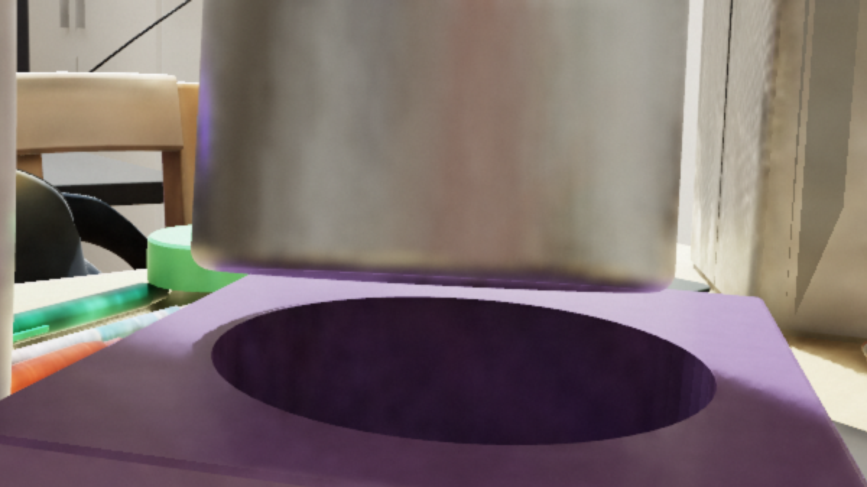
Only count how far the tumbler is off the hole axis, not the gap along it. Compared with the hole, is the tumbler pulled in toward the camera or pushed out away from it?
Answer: Pushed out
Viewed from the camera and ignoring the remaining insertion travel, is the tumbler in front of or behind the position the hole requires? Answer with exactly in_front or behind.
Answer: behind
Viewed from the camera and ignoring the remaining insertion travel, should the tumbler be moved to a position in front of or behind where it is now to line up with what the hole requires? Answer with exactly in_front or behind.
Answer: in_front
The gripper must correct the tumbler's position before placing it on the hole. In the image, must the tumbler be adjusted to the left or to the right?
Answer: To the right
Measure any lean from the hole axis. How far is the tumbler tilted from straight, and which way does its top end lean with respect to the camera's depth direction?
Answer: 13 degrees, top end away from the camera
